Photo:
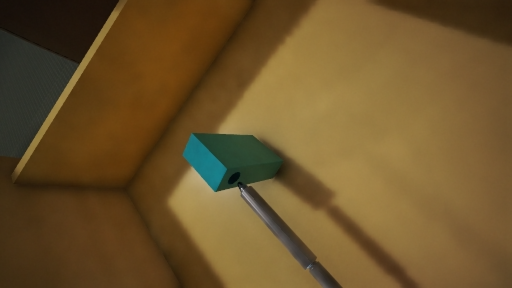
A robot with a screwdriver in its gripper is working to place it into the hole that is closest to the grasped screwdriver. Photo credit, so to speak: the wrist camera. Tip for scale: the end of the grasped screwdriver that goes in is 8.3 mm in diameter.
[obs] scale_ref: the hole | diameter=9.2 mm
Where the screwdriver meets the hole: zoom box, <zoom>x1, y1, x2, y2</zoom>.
<zoom>190, 140, 290, 240</zoom>
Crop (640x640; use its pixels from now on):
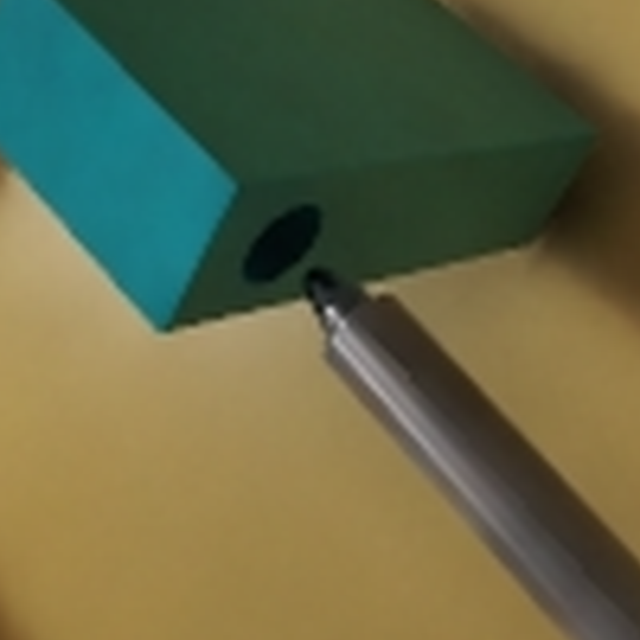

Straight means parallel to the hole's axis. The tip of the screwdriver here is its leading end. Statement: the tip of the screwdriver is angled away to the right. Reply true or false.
true

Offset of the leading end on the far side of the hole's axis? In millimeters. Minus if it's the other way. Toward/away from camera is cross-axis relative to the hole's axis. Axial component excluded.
0.4

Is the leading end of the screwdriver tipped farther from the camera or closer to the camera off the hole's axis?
closer

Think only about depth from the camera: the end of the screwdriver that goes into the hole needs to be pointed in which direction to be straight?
Away from the camera
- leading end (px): (308, 270)
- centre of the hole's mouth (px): (283, 244)
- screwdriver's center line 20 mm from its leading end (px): (457, 435)
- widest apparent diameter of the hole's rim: 104 px
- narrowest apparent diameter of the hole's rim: 47 px
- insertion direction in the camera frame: [-0.67, -0.56, 0.49]
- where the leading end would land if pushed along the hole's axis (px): (284, 246)
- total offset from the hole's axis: 0.4 mm
